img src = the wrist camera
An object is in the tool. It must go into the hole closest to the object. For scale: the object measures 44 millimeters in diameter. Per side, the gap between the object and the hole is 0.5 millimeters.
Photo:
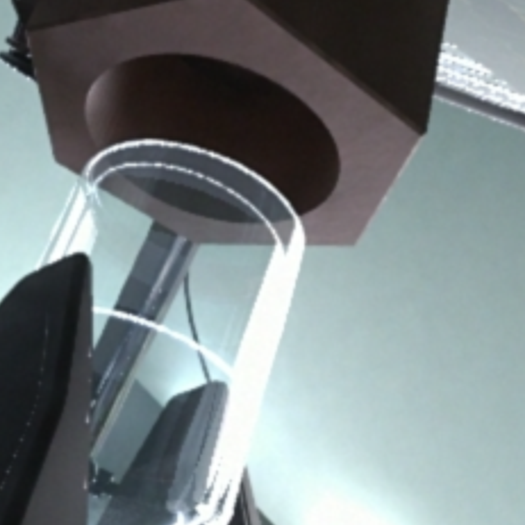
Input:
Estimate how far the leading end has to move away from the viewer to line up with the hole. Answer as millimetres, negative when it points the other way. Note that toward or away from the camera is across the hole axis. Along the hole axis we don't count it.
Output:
-15

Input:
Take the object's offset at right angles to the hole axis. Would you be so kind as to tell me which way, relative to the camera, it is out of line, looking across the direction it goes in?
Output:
Away from the camera

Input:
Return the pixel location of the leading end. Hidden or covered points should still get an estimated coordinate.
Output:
(193, 208)

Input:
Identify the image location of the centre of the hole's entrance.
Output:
(208, 151)

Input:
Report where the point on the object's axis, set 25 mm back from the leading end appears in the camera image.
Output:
(150, 325)

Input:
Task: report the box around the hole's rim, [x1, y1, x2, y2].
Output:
[85, 53, 340, 223]

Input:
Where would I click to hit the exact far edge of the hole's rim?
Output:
(187, 212)

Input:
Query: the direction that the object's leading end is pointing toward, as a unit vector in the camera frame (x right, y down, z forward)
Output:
[0.31, -0.85, 0.42]

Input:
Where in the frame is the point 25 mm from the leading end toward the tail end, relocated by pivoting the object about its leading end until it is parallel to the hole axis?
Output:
(153, 326)

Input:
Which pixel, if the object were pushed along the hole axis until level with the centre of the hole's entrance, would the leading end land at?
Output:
(198, 195)

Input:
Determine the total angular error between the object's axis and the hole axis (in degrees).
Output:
1 deg
